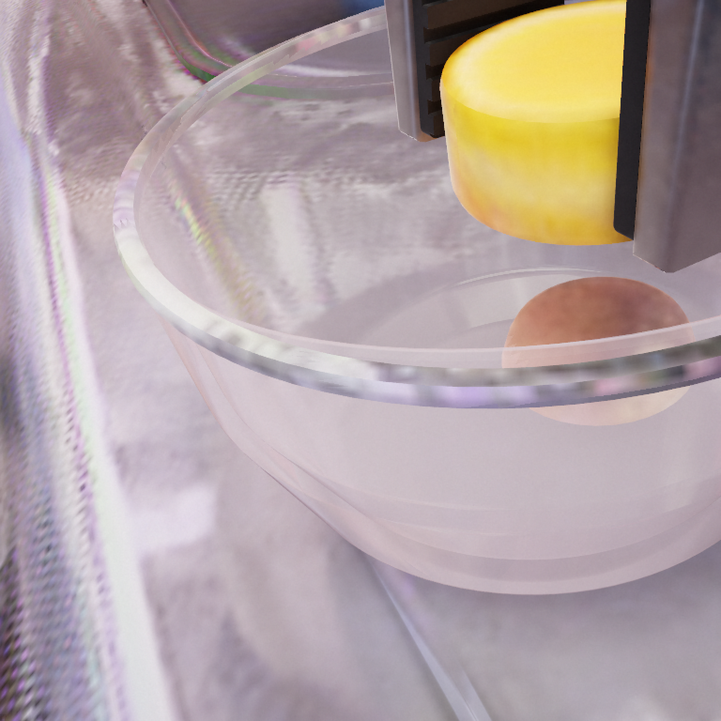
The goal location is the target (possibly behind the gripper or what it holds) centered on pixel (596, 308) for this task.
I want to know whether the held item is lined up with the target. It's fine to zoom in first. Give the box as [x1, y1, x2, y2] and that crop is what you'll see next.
[290, 0, 710, 420]
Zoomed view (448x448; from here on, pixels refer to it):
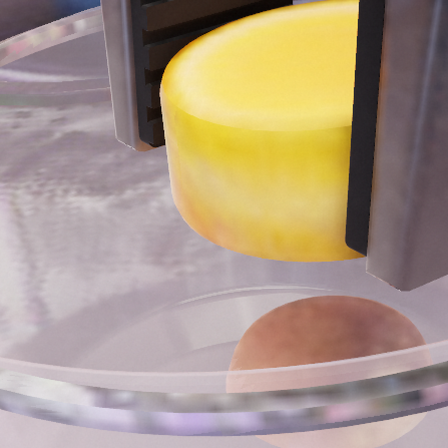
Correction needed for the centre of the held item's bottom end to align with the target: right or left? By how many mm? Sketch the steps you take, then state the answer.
Bottom at (324, 183), target at (327, 329)
Gap along the axis ≈ 19.4 mm
Pushed straight on, it lands at (325, 330)
Its miss has a component of 2.2 px left
Scale that way ≈ 8.74 px/mm
Offset = 2.2 / 8.74 = 0.3 mm
Final answer: right, 0.3 mm
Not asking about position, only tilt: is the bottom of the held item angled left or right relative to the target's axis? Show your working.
Bottom at (324, 183)
10 mm back along its center line: (320, 96)
If it were straight, that would be at (324, 94)
The difference has a component of 3.8 px left
At about 10.26 px/mm, that's 3.8 / 10.26 = 0.4 mm
Its rear end leans asin(0.4 / 10) = 2° that way, so its bottom points right
Final answer: right
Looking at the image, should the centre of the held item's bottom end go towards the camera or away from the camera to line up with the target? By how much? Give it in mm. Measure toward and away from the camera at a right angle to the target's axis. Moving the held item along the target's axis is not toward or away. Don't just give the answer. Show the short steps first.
Bottom at (324, 183), target at (327, 329)
Gap along the axis ≈ 19.4 mm
Pushed straight on, it lands at (325, 330)
Its miss has a component of 0.9 px towards the camera
Scale that way ≈ 5.03 px/mm
Offset = 0.9 / 5.03 = 0.2 mm
Final answer: away, 0.2 mm
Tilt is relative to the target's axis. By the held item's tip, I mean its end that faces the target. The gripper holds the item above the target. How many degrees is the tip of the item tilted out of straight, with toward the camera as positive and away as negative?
-2°
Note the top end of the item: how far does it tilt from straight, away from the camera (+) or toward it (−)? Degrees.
-2°
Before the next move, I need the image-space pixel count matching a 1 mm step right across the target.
8.7
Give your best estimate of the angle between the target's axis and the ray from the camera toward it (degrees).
54°
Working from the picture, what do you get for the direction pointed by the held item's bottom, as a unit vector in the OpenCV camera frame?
[0.19, 0.76, 0.63]
